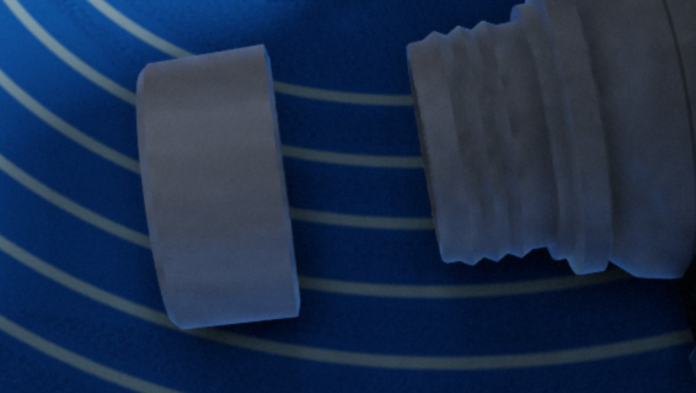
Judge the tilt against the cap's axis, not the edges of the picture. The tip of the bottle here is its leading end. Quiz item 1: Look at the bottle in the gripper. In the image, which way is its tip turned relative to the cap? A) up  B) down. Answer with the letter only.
B
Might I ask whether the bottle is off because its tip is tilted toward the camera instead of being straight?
No
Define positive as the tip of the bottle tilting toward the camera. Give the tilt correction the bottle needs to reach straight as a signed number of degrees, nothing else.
4
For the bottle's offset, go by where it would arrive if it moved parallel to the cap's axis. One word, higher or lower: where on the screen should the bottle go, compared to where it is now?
lower
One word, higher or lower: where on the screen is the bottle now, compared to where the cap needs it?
higher
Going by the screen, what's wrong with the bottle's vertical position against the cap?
It's high
